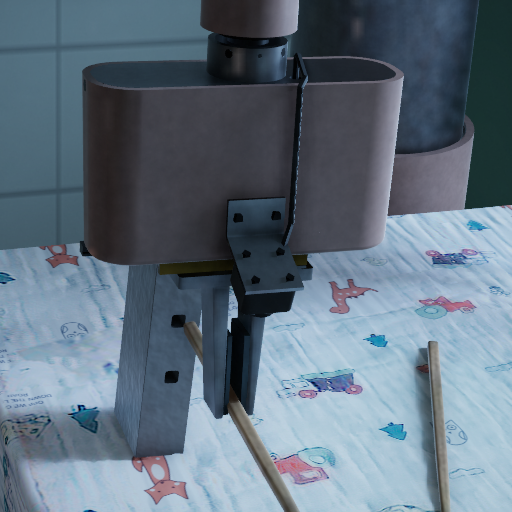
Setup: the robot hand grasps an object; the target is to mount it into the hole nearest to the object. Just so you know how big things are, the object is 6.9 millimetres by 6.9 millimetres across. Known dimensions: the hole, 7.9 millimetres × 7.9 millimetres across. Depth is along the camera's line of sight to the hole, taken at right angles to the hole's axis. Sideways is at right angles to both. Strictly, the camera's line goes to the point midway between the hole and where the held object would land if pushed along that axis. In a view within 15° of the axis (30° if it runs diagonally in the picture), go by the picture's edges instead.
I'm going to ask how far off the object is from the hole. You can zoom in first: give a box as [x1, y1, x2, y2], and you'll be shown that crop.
[140, 270, 240, 370]
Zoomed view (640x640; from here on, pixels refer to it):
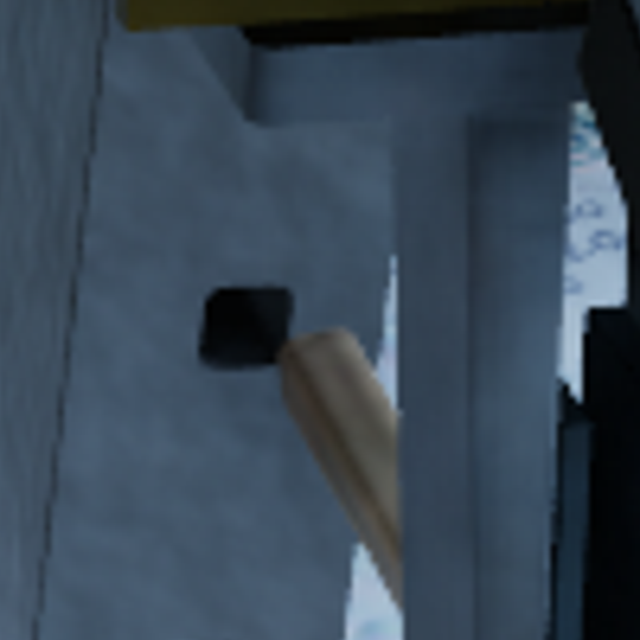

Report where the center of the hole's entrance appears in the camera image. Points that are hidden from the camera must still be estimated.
(245, 327)

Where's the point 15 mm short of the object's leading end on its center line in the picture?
(359, 442)

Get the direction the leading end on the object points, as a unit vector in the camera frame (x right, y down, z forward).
[-0.30, -0.43, 0.85]

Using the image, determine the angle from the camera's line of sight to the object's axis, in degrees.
32

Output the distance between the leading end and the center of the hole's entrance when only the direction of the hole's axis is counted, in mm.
10.4

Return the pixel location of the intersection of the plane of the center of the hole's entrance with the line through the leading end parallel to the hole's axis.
(277, 299)

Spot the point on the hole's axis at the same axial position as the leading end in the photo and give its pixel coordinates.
(280, 385)

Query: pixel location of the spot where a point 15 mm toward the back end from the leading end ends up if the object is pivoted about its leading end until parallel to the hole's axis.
(363, 442)

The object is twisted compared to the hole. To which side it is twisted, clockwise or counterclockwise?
Counterclockwise

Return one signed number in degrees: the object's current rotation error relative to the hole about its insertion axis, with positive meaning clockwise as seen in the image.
-12

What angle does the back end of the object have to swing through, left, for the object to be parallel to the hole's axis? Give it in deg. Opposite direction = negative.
-1

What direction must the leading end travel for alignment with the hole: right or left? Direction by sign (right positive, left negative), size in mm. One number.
-3.5

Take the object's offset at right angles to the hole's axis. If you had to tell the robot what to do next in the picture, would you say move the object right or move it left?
I'd say move it left.

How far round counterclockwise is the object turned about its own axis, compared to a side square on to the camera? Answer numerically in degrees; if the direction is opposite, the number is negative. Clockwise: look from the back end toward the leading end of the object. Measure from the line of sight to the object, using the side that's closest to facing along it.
-19

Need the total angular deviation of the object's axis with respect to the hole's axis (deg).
1
